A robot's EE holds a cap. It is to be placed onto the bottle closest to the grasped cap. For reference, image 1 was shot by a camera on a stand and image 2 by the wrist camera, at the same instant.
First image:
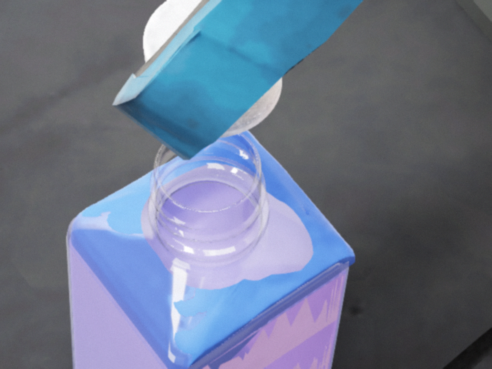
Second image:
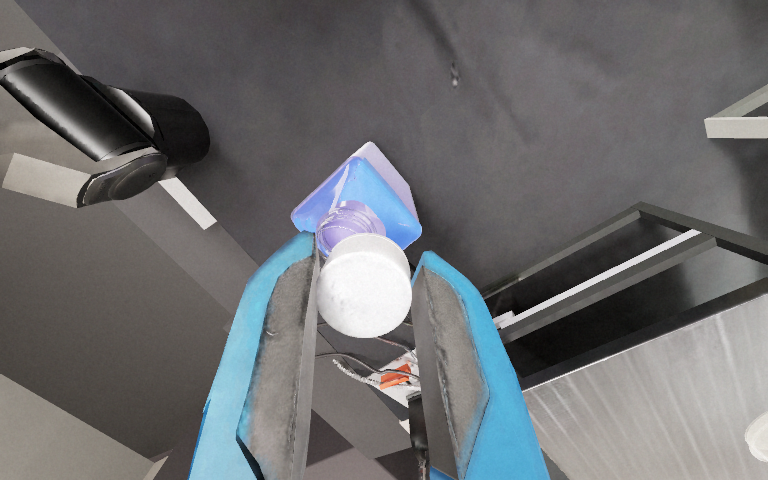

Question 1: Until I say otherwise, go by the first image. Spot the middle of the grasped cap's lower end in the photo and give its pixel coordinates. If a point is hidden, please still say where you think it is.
(215, 84)
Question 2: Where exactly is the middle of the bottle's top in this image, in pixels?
(207, 166)
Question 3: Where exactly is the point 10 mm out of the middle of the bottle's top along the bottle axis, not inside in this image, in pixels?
(208, 147)
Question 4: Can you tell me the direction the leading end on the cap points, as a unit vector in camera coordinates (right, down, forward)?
[0.07, 0.57, 0.82]
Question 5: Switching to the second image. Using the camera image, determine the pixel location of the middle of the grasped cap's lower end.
(367, 273)
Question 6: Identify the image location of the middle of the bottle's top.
(339, 253)
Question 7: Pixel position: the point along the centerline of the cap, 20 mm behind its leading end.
(363, 294)
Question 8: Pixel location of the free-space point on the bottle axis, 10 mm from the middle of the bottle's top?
(336, 262)
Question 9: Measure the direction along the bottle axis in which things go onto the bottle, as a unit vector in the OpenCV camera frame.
[0.03, -0.42, 0.91]
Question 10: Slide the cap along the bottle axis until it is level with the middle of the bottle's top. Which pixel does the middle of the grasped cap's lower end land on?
(370, 254)
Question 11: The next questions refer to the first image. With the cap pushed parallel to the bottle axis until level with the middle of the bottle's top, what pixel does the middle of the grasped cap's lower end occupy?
(213, 121)
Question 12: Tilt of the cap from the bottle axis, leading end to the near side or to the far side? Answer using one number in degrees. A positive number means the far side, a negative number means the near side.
-1
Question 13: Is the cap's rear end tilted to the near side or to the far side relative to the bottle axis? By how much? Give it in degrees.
Far side, 1 degree
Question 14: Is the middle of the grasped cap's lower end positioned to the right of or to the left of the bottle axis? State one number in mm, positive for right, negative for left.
0.9
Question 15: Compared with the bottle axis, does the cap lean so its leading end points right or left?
Right
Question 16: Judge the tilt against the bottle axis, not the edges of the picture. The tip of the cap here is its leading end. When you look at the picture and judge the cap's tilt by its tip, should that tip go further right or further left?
The tip should go further left.
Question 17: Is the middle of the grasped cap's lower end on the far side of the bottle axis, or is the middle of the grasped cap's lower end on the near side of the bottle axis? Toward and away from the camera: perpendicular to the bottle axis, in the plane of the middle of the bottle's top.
Far side
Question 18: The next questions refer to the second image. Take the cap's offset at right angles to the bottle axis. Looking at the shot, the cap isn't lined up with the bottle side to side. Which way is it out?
Right
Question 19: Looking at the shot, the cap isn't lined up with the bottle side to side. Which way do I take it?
Left
